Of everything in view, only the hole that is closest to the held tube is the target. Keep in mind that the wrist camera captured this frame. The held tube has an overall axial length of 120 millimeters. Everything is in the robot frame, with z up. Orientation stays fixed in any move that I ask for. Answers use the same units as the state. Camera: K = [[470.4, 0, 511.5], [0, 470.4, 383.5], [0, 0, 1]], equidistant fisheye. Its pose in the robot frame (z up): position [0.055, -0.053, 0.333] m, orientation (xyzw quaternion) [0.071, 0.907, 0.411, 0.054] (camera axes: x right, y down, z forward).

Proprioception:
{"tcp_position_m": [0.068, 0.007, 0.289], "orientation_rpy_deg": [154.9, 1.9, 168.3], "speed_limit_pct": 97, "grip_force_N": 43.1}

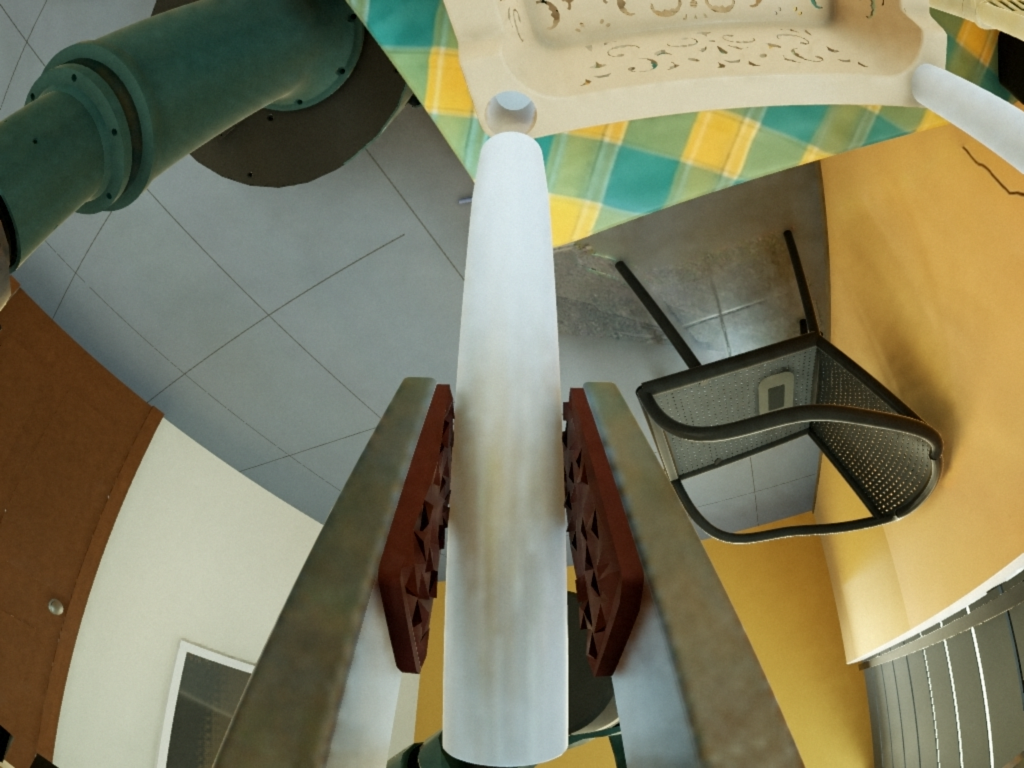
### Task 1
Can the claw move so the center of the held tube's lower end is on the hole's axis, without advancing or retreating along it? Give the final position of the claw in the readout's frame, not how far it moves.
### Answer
[0.070, 0.006, 0.289]
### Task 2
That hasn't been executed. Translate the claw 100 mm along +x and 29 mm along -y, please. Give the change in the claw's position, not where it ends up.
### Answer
[0.100, -0.029, 0.000]
